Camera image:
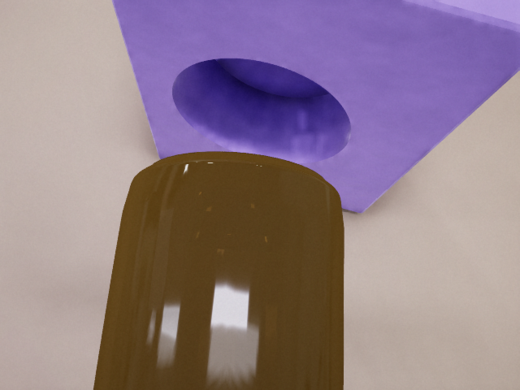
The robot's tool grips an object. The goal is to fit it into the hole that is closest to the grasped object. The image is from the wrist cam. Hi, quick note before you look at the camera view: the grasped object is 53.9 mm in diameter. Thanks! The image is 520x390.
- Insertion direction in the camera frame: [0.24, -0.91, 0.35]
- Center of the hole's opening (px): [260, 120]
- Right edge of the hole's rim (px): [346, 145]
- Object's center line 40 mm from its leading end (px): [223, 351]
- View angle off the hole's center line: 60 degrees
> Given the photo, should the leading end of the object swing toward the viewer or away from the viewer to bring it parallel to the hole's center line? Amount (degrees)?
Away, 3 degrees
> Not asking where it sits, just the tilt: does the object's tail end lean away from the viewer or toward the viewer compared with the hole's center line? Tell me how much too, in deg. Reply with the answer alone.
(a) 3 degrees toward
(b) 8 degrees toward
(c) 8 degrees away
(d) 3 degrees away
d
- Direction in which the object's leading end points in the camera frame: [0.07, -0.96, 0.28]
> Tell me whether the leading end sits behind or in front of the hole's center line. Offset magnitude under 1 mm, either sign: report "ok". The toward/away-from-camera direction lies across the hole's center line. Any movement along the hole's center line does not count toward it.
In front
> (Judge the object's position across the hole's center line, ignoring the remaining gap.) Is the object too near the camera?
Yes
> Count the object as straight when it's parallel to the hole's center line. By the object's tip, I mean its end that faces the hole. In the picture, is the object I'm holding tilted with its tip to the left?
Yes
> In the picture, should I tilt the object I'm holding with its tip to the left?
No
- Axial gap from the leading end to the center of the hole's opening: 27 mm
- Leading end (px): [237, 185]
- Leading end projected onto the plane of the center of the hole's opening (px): [262, 98]
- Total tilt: 11 degrees
